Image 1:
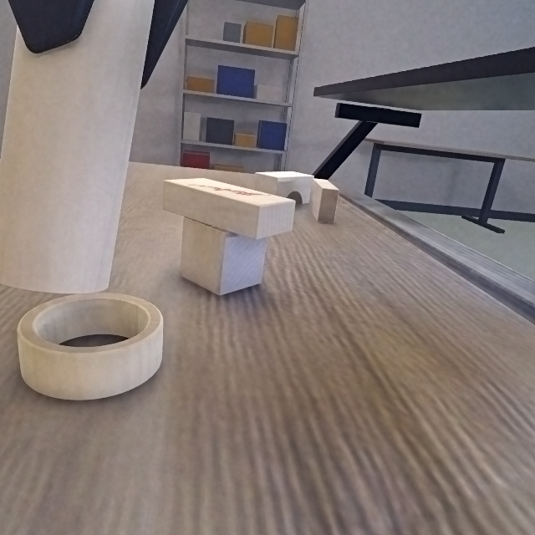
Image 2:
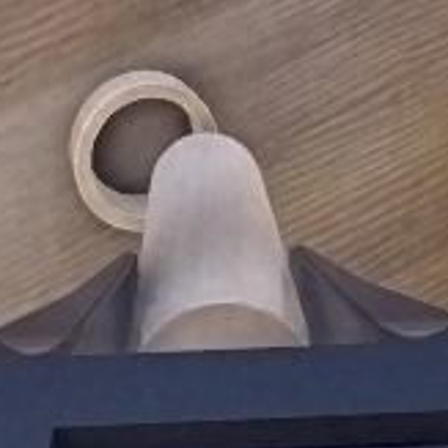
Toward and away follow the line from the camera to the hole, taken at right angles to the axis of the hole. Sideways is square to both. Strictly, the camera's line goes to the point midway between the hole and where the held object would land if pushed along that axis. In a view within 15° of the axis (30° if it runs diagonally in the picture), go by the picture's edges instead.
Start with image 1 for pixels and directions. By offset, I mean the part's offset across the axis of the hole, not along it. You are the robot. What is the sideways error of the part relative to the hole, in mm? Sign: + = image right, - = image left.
-11.3 mm

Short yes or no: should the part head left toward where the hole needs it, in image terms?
No

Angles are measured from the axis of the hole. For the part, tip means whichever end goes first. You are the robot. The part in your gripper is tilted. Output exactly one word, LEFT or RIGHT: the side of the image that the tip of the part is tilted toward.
LEFT

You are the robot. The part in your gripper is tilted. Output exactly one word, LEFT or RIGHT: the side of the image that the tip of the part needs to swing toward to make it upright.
RIGHT

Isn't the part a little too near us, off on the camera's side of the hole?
Yes

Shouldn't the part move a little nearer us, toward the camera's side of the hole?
No

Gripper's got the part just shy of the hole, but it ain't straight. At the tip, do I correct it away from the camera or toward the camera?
Away

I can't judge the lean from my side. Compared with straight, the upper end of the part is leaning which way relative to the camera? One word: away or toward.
away
